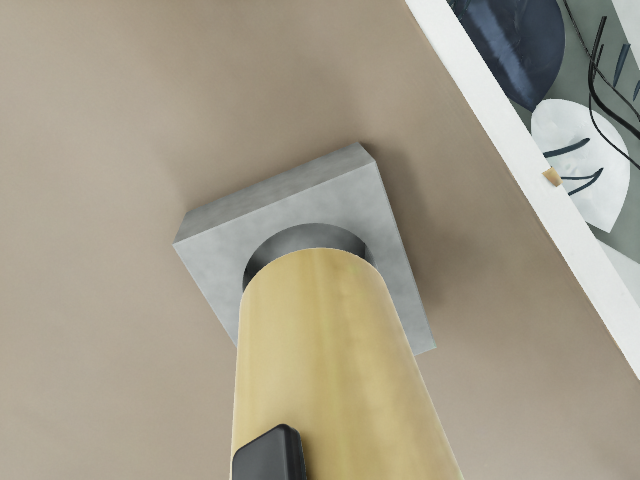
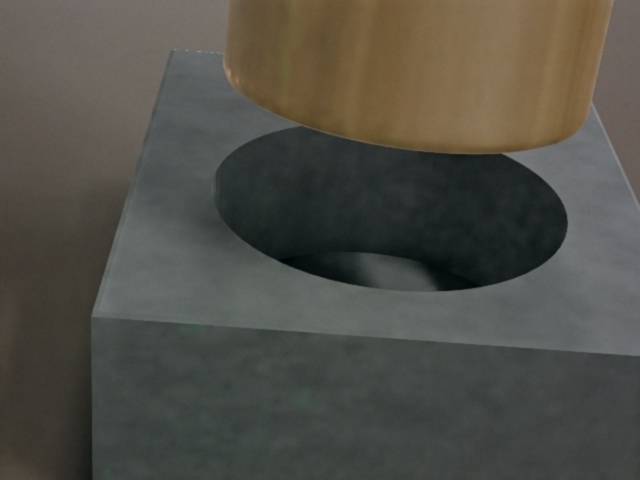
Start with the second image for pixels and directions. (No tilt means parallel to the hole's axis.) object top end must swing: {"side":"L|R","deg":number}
{"side":"L","deg":1.8}
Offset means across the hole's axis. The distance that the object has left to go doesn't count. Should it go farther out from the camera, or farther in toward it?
Farther out from the camera, 3.9 mm.
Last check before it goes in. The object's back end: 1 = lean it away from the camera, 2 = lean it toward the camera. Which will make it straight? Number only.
2
